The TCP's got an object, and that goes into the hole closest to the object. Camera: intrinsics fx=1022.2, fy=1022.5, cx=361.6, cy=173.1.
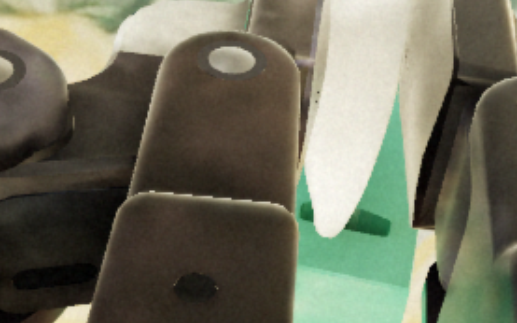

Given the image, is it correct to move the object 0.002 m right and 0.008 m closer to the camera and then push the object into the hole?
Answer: Not yet. That move goes the wrong way. Tilt the object's back end 6.8° closer to the camera, pivoting on its leading end. Move the object 0.002 m right and 0.008 m farther from the camera. Then push it straight in.
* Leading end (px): (327, 232)
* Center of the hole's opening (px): (345, 217)
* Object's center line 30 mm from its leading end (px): (358, 49)
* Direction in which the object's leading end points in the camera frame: [-0.15, 0.84, 0.53]
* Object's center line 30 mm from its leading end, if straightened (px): (358, 62)
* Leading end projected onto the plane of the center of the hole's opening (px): (325, 247)
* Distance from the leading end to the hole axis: 0.008 m
